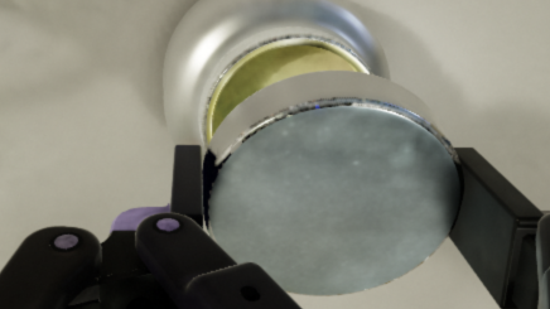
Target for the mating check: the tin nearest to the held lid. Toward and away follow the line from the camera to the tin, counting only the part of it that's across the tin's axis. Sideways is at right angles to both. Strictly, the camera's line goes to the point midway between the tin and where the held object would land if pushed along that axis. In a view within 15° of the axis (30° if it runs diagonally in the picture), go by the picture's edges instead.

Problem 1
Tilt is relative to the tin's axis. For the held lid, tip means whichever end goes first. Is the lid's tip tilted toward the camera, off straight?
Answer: Yes.
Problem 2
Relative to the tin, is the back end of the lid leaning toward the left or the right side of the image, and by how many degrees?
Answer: Toward the left side, 11 degrees
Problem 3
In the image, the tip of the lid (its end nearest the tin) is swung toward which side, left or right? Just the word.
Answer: right
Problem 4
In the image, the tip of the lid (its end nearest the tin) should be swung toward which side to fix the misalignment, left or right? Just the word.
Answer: left
